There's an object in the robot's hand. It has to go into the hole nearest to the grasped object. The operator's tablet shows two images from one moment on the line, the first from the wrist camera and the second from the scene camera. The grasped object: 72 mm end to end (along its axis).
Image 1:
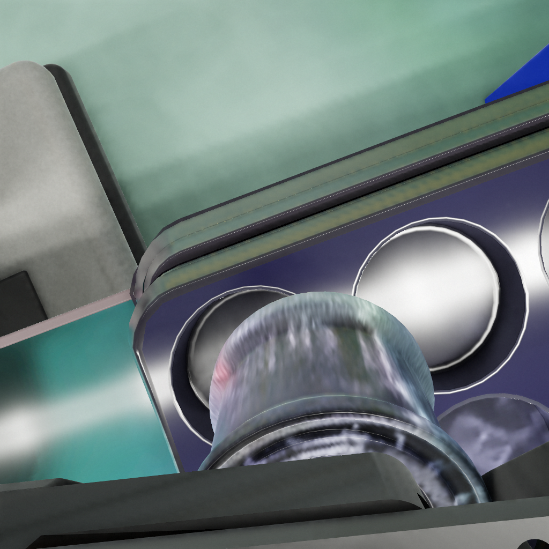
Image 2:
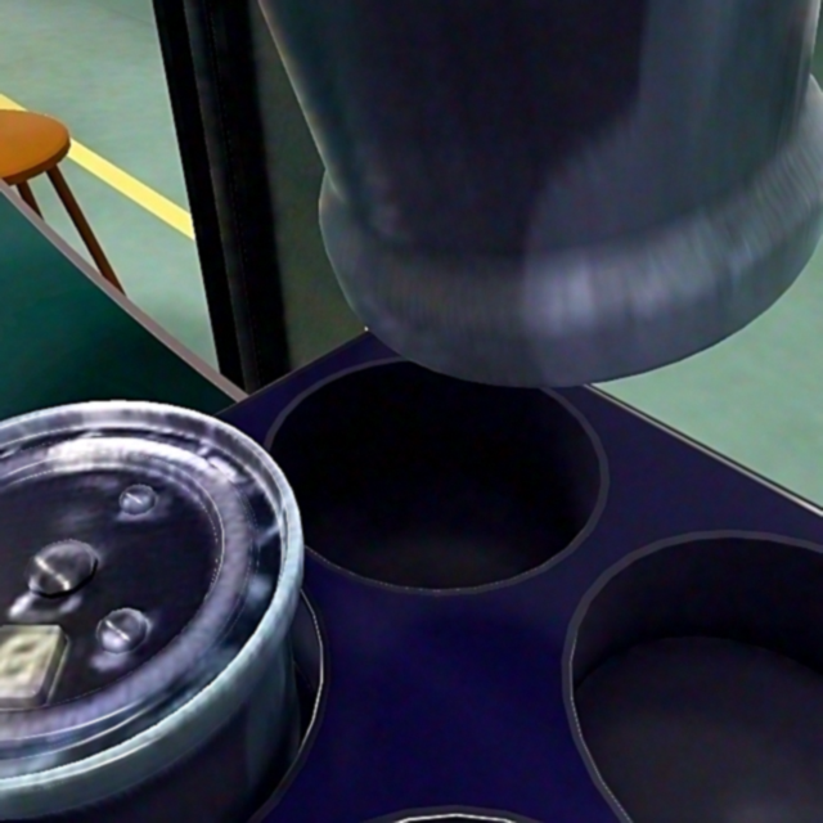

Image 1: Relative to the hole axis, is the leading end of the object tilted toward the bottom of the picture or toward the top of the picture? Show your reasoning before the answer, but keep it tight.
Leading end at (319, 390)
30 mm back along its center line: (325, 442)
If it were straight, that would be at (322, 414)
The difference has a component of 29.6 px toward the bottom of the picture
At about 3.48 px/mm, that's 29.6 / 3.48 = 8.5 mm
Its back end leans asin(8.5 / 30) = 16° that way, so its leading end points toward the top of the picture
Answer: up
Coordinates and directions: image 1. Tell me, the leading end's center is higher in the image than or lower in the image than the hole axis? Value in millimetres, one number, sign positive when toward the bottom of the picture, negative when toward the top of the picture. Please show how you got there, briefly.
Leading end at (319, 390), hole at (254, 371)
Gap along the axis ≈ 69.9 mm
Pushed straight in, it lands at (315, 354)
Its miss has a component of 17.7 px toward the top of the picture
Scale that way ≈ 2.28 px/mm
Offset = 17.7 / 2.28 = 7.8 mm
Answer: -7.8
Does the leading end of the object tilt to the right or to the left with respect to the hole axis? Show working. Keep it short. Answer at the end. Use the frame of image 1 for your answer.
Leading end at (319, 390)
30 mm back along its center line: (325, 442)
If it were straight, that would be at (322, 414)
The difference has a component of 3.4 px to the right
At about 3.53 px/mm, that's 3.4 / 3.53 = 1.0 mm
Its back end leans asin(1.0 / 30) = 2° that way, so its leading end points to the left
Answer: left
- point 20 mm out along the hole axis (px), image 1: (251, 381)
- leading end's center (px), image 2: (565, 214)
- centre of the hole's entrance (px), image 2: (432, 457)
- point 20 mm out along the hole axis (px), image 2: (434, 387)
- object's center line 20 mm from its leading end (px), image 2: (549, 92)
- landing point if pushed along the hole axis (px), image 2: (523, 527)
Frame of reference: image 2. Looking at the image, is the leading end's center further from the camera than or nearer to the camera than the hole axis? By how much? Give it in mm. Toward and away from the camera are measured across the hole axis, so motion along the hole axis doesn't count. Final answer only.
nearer, 18.5 mm
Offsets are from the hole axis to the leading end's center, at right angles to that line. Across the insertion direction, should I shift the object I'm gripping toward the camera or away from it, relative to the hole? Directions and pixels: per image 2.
I should shift it away from the camera.
